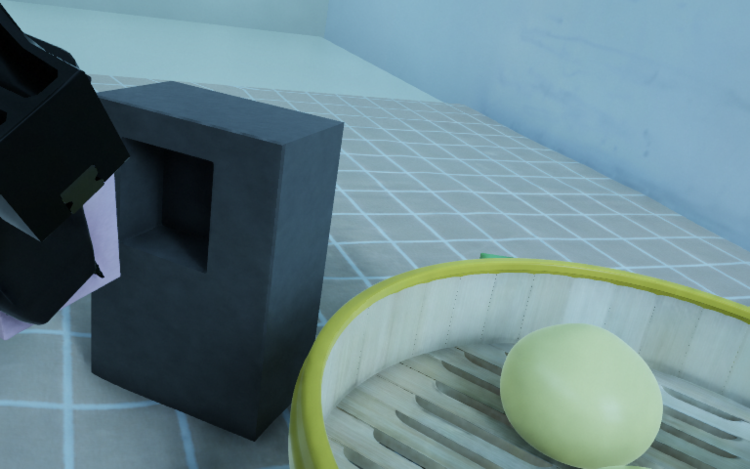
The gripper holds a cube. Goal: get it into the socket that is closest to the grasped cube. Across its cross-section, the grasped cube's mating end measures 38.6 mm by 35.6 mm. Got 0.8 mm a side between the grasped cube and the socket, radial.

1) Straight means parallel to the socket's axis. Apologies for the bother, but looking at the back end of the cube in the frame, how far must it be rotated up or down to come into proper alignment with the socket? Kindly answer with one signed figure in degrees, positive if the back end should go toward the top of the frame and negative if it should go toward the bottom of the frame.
+3°
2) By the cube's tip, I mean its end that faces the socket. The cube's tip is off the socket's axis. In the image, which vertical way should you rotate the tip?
Down
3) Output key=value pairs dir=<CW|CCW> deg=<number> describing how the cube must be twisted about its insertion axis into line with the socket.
dir=CCW deg=4
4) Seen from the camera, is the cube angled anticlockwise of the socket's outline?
No
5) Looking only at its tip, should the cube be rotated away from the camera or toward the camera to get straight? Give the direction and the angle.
Away from the camera, 10°
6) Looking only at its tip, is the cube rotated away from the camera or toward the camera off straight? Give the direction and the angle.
Toward the camera, 10°
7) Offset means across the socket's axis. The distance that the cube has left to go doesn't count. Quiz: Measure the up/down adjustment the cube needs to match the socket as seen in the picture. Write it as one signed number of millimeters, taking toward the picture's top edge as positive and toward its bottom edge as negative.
-11 mm
